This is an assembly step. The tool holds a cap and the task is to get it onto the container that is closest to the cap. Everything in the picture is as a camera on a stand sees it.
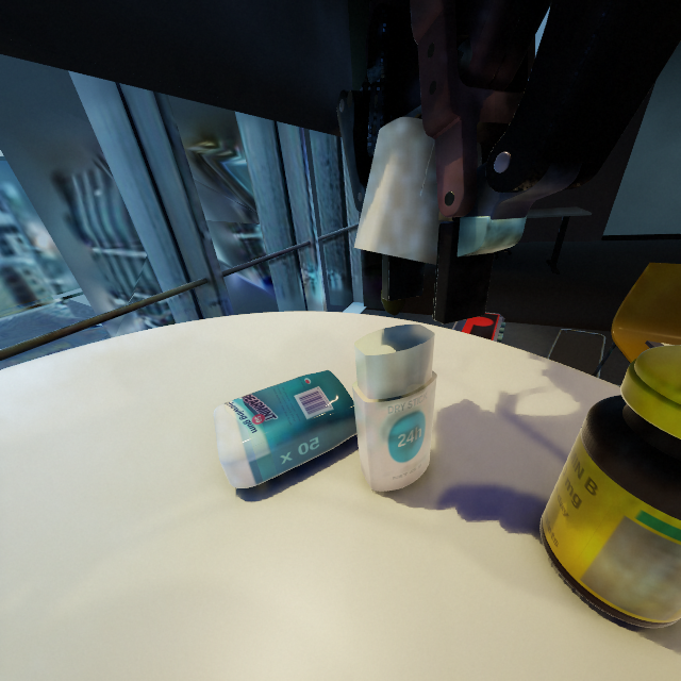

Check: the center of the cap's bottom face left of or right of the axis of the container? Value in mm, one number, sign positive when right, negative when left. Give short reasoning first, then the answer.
Bottom at [406, 258], container at [394, 337]
Gap along the axis ≈ 37.9 mm
Pushed straight on, it lands at [405, 335]
Its miss has a component of 10.5 px right
Scale that way ≈ 2.05 px/mm
Offset = 10.5 / 2.05 = 5.1 mm
Answer: 5.1
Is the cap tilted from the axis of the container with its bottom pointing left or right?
Left
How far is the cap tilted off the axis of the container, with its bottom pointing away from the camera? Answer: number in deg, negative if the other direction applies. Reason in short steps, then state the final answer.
If it were straight, the cap would be seen about 77° from end-on
It's seen about 90° from end-on
Its top leans 90 - 77 = 13° farther from the camera, so its bottom points closer to the camera
Answer: -13
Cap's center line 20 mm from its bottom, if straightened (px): [406, 207]
